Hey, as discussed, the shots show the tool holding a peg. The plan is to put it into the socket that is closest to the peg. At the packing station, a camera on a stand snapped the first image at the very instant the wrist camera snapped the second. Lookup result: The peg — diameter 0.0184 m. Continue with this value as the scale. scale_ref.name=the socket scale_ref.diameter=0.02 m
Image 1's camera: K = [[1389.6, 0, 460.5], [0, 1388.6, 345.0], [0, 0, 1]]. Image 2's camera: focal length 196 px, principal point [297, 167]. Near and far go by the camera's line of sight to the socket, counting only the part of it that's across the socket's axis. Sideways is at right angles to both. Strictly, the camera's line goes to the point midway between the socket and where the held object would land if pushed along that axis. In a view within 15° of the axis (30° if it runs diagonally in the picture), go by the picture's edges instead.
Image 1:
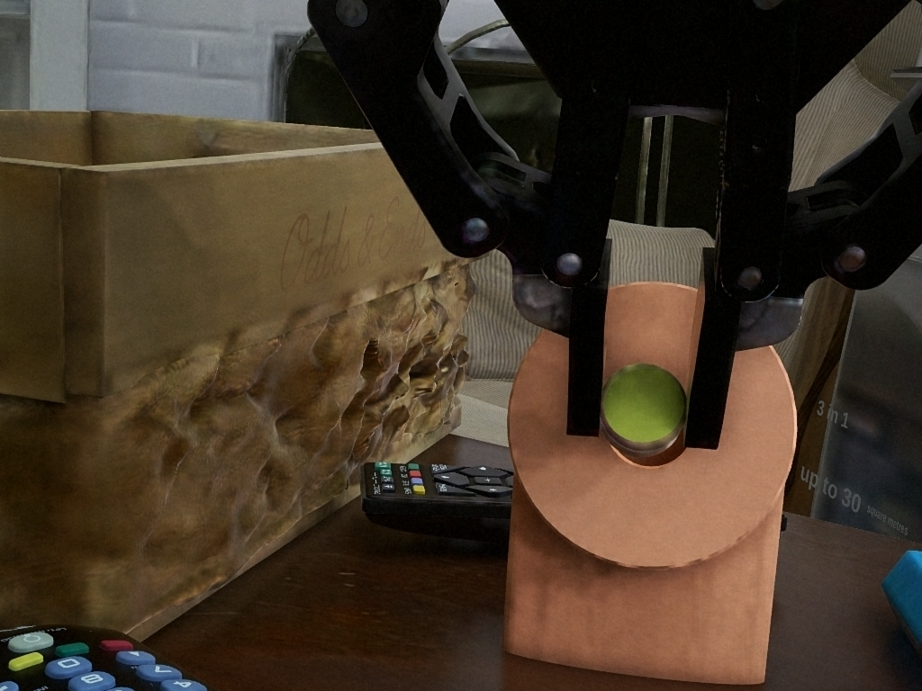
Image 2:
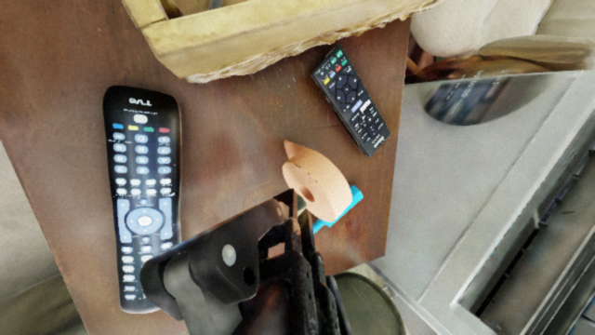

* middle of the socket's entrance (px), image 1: [649, 424]
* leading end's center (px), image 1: [640, 416]
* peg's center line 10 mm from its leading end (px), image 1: [642, 411]
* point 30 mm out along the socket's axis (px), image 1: [645, 426]
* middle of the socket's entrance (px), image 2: [306, 193]
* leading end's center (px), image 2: [298, 199]
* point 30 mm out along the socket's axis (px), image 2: [280, 215]
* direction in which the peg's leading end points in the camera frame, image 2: [0.64, -0.62, 0.45]
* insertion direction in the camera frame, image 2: [0.73, -0.57, 0.38]
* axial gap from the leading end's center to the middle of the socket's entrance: 9.7 mm
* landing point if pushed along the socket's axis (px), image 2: [306, 192]
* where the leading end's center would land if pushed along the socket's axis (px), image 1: [642, 416]

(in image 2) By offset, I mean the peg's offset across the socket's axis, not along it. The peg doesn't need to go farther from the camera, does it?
Yes, it does.

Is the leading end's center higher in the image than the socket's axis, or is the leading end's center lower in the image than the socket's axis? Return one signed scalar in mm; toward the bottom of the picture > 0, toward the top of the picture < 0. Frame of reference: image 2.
-0.5

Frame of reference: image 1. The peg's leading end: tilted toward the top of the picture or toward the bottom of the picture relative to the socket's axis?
down

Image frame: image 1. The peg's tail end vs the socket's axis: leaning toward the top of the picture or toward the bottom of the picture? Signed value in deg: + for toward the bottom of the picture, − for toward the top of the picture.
-6.6

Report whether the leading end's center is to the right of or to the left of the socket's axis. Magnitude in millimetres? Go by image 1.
left, 1.6 mm

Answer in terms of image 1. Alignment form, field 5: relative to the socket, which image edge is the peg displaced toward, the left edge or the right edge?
Left edge

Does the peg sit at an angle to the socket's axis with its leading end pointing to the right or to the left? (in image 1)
left

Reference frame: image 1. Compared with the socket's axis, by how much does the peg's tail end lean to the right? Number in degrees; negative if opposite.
3.5
